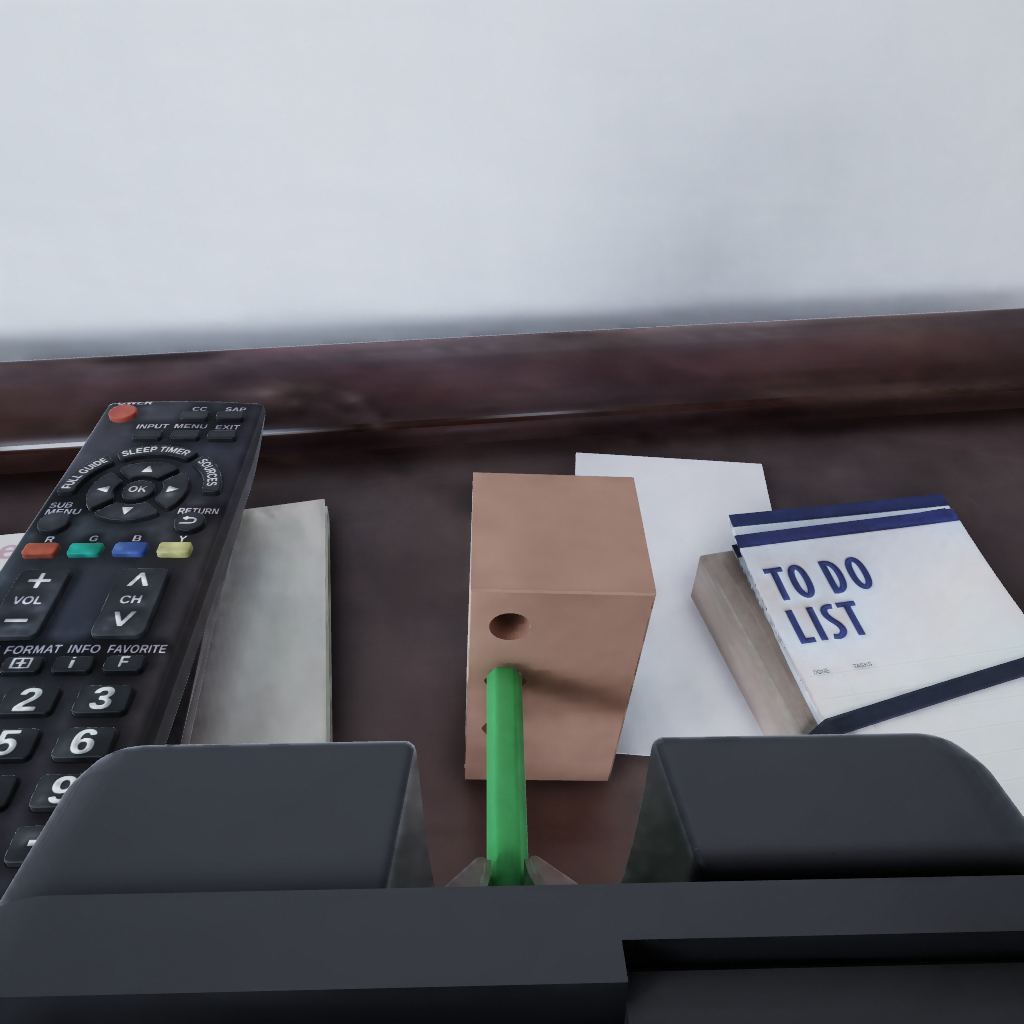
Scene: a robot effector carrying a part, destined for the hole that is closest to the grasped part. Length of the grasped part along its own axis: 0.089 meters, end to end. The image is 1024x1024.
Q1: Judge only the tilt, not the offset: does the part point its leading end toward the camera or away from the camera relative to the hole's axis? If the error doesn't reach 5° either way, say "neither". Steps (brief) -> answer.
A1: If it were straight, the part would be seen about 53° from end-on
It's seen about 55° from end-on
Its rear end leans 55 - 53 = 2° away from the camera, so its leading end points toward the camera
Answer: neither
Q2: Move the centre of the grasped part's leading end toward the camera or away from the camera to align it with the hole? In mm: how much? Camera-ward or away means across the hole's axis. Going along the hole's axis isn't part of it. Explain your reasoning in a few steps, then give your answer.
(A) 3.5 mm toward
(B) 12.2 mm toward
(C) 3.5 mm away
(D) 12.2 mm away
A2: Leading end at (504, 675), hole at (505, 681)
Gap along the axis ≈ 1.0 mm
Pushed straight in, it lands at (504, 671)
Its miss has a component of 9.4 px toward the camera
Scale that way ≈ 2.71 px/mm
Offset = 9.4 / 2.71 = 3.5 mm
Answer: C
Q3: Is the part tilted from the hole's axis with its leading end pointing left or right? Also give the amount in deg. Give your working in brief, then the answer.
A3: Leading end at (504, 675)
30 mm back along its center line: (506, 802)
If it were straight, that would be at (506, 800)
The difference has a component of 0.3 px right
At about 5.1 px/mm, that's 0.3 / 5.1 = 0.1 mm
Its rear end leans asin(0.1 / 30) = 0° that way
Answer: 0°
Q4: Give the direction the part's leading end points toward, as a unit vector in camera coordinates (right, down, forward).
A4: [-0.02, -0.69, 0.72]
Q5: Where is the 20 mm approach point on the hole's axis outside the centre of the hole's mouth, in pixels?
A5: (506, 759)
